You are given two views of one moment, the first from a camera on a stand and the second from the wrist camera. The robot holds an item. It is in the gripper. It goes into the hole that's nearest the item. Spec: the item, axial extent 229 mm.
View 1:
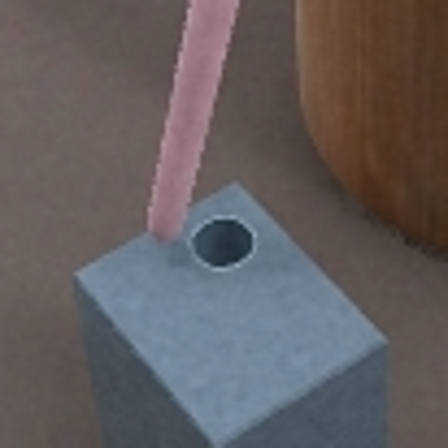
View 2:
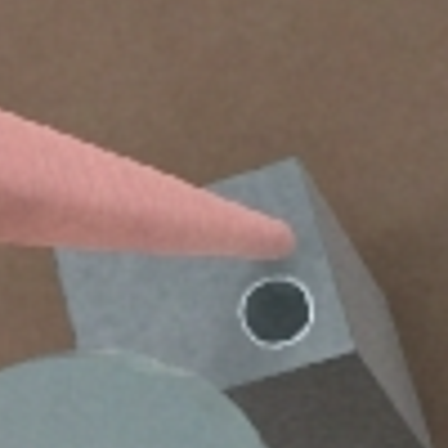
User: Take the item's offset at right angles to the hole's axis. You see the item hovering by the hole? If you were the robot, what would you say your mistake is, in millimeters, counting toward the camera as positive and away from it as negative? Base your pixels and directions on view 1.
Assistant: +0.8 mm

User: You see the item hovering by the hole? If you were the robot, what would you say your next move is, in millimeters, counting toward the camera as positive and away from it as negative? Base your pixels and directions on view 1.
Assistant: -0.8 mm

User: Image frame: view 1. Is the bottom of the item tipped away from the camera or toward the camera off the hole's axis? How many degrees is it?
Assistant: toward, 8°
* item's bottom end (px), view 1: (161,238)
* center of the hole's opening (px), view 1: (223,242)
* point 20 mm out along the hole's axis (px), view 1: (212,132)
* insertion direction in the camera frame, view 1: [0.06, 0.72, 0.69]
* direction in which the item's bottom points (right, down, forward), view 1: [-0.18, 0.81, 0.55]
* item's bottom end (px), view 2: (279,241)
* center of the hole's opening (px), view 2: (276,311)
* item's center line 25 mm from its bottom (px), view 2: (247,234)
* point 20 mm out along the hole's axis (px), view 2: (236,258)
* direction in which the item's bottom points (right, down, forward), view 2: [0.33, 0.10, 0.94]
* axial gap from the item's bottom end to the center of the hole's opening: 3.0 mm
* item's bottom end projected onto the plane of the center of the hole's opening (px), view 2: (284,249)
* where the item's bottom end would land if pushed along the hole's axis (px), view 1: (163,254)

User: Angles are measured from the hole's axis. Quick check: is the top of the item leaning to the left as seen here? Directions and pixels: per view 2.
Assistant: No.

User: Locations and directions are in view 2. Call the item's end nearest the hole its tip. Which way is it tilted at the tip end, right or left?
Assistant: left
